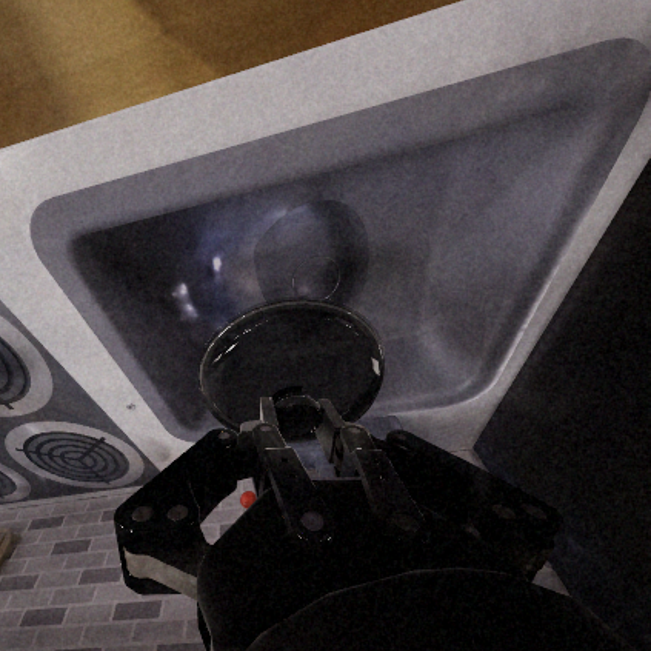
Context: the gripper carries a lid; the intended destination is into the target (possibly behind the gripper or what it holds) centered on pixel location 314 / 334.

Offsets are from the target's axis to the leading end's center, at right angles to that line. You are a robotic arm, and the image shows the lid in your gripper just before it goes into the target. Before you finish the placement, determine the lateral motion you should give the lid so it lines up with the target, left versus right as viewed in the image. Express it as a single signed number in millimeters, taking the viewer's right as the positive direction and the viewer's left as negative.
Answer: +21.5 mm

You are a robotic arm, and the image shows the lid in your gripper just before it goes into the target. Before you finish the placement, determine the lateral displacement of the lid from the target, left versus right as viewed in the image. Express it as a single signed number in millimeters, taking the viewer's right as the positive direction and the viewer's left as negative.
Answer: -21.5 mm

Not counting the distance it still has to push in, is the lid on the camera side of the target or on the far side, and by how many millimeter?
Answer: On the far side, 24.5 mm.

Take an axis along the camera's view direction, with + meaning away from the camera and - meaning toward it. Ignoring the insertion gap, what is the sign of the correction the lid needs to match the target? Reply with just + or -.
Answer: -
